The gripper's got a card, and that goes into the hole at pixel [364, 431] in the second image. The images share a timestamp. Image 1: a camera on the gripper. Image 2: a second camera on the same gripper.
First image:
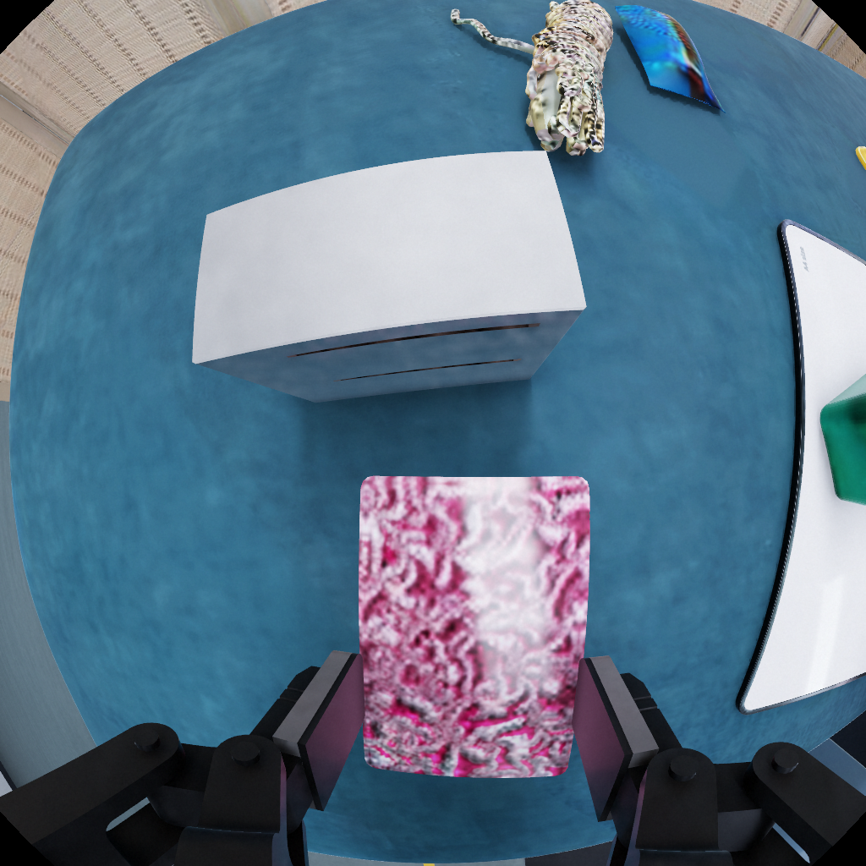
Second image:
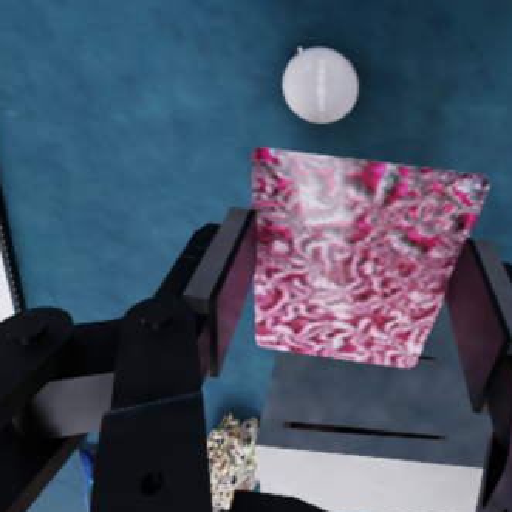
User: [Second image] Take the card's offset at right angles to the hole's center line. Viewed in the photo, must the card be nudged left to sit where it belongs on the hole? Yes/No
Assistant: No
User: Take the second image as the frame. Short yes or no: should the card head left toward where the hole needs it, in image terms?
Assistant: No
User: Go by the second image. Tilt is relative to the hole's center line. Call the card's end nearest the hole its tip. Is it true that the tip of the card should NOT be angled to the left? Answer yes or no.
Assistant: yes
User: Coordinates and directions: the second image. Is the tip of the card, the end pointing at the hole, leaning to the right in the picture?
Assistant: No
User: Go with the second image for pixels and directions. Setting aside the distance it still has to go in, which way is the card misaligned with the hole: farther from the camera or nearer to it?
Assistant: Farther
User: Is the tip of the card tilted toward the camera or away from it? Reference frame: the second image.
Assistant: away
